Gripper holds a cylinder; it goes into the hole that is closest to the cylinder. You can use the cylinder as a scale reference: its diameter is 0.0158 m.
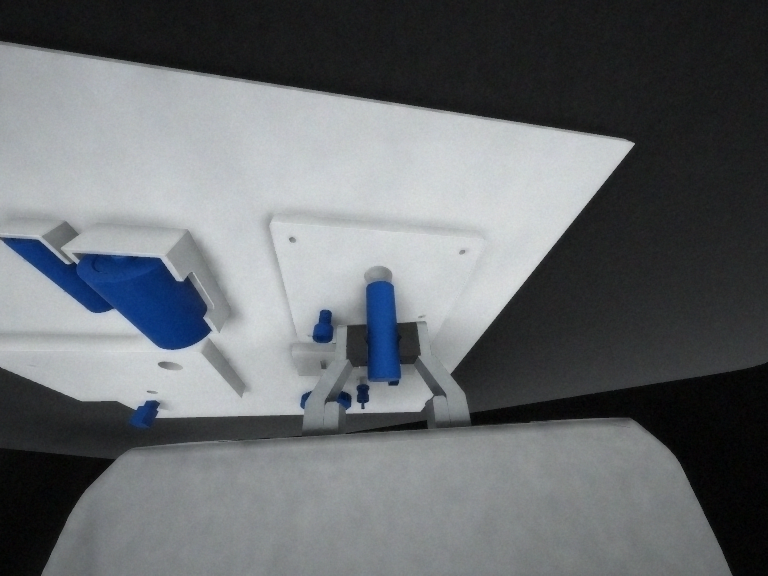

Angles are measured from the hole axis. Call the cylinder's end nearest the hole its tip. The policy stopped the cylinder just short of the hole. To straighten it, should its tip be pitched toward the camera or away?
Its tip should be pitched away from the camera.
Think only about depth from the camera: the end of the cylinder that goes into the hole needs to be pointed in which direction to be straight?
Away from the camera
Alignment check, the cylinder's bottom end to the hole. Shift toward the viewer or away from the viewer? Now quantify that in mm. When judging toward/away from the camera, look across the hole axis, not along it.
0.8 mm away
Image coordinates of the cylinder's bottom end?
x=379, y=287
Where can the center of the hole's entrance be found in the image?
x=378, y=276
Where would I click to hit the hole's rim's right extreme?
x=392, y=275
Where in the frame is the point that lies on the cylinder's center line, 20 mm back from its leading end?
x=381, y=321
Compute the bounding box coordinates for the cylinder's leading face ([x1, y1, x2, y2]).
[365, 280, 393, 293]
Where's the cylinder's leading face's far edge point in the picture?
x=380, y=293
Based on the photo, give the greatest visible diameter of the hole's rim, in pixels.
28
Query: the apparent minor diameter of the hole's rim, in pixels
20
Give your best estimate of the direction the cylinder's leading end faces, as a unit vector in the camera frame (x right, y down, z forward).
[-0.05, -0.88, 0.47]
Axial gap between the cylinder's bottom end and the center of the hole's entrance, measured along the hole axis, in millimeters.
9.7 mm
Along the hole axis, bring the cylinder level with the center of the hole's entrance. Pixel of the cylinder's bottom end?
x=379, y=275
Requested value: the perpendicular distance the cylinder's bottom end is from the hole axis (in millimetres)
1.0
